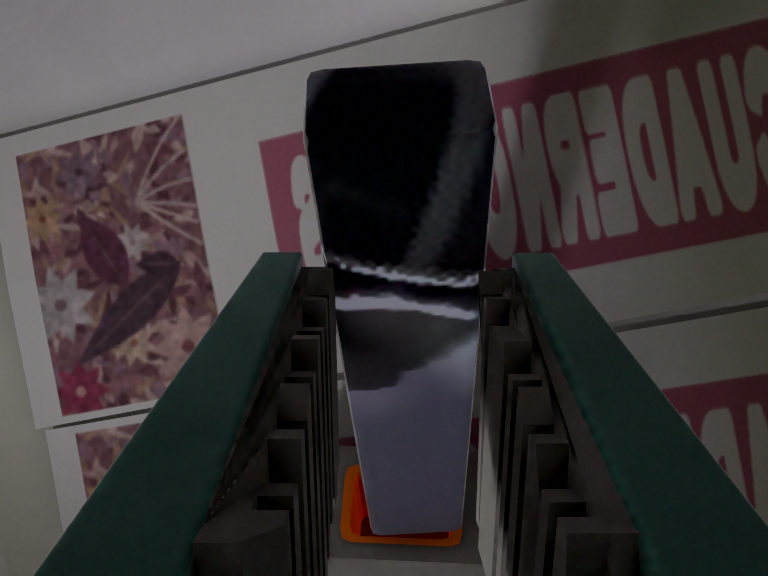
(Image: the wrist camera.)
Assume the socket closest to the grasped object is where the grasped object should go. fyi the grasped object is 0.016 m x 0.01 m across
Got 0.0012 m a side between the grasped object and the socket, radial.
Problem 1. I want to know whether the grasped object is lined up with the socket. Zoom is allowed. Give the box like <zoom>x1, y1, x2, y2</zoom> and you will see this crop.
<zoom>270, 286, 560, 576</zoom>
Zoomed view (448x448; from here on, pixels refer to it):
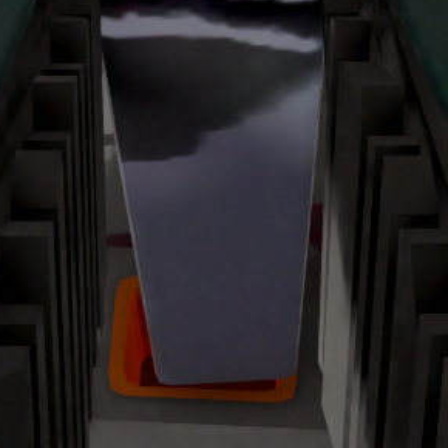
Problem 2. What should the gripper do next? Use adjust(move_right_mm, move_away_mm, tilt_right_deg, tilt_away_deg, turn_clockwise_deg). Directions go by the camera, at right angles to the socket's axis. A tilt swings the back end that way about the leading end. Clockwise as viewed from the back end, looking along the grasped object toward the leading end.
adjust(-2.3, 1.9, 1, 0, 5)
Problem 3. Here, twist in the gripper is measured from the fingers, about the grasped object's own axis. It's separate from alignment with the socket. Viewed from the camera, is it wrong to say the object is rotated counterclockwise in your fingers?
No
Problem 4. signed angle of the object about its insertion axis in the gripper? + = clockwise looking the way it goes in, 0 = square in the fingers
-3°
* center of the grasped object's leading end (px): [224, 342]
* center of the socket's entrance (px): [204, 336]
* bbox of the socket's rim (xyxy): [122, 284, 282, 392]
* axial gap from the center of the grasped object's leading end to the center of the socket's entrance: 3 mm
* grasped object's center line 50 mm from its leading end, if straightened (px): [221, 112]
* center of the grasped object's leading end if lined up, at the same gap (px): [203, 326]
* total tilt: 1°
